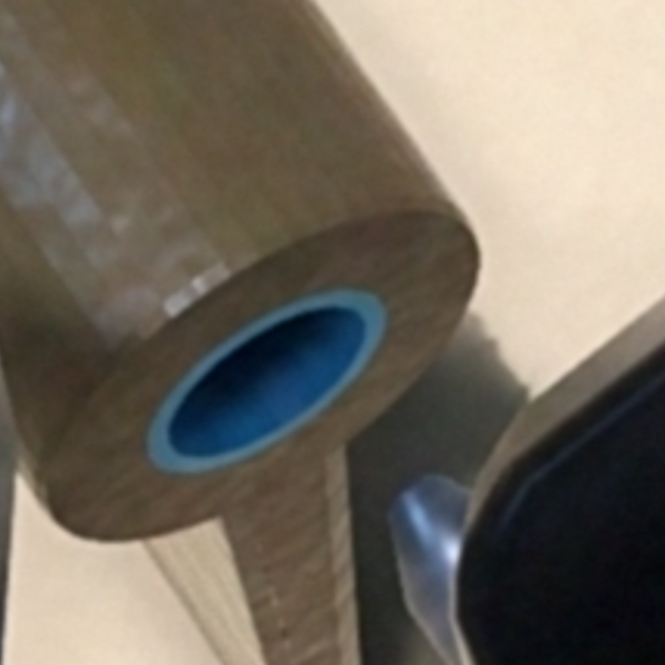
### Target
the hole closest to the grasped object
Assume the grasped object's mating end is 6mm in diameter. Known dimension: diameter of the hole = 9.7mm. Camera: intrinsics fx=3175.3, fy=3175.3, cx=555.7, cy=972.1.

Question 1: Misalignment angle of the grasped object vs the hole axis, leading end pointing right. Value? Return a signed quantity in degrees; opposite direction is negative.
-1
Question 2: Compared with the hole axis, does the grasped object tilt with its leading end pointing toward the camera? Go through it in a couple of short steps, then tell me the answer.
If it were straight, the grasped object would be seen about 70° from end-on
It's seen about 74° from end-on
Its rear end leans 74 - 70 = 4° away from the camera, so its leading end points toward the camera
Answer: yes
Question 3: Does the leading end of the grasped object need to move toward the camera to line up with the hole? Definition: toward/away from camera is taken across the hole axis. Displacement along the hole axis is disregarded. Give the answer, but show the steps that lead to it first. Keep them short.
Leading end at [412, 490], hole at [267, 383]
Gap along the axis ≈ 6.2 mm
Pushed straight in, it lands at [335, 378]
Its miss has a component of 34.3 px away from the camera
Scale that way ≈ 9.32 px/mm
Offset = 34.3 / 9.32 = 3.7 mm
Answer: yes
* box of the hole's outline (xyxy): [167, 306, 365, 457]
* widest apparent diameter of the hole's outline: 232 px
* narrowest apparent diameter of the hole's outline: 93 px
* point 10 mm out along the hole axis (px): [395, 572]
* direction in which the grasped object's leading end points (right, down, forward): [-0.56, -0.81, 0.14]
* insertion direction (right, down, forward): [-0.54, -0.81, 0.20]
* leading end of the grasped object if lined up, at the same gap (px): [346, 499]
